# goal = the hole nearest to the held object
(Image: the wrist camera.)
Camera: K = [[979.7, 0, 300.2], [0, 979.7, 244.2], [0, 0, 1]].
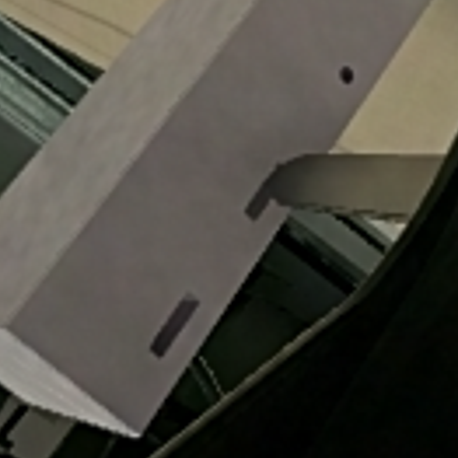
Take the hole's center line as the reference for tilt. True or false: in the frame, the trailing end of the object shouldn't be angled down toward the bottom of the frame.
True
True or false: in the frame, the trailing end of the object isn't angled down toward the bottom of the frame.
False
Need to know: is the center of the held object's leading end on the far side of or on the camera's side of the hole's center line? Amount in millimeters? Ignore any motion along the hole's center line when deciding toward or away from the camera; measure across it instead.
camera's side, 2.8 mm
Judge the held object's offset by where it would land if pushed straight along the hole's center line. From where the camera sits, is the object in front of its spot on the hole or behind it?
in front
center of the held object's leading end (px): (274, 178)
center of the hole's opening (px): (266, 191)
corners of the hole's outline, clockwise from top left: (278, 160), (289, 173), (254, 224), (242, 211)
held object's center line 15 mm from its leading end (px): (345, 183)
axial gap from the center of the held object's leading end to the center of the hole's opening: 5.7 mm
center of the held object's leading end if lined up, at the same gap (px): (291, 190)
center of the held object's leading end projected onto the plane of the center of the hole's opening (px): (249, 180)
